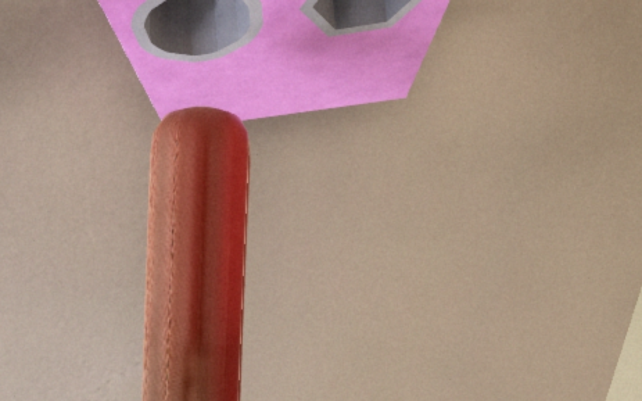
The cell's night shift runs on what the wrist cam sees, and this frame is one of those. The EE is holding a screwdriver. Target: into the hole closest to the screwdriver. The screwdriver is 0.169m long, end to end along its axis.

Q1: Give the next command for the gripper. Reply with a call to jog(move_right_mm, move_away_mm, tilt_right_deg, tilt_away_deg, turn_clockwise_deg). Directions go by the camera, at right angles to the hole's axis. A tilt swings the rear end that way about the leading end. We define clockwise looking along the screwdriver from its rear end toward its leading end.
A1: jog(0.3, 0.2, 7, -5, 0)

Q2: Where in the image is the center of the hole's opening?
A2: (197, 25)

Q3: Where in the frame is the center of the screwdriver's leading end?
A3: (202, 111)

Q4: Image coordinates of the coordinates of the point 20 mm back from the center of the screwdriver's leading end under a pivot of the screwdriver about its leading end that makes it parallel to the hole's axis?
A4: (211, 221)

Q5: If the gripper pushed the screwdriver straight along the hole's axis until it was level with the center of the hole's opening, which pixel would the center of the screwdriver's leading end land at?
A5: (196, 25)
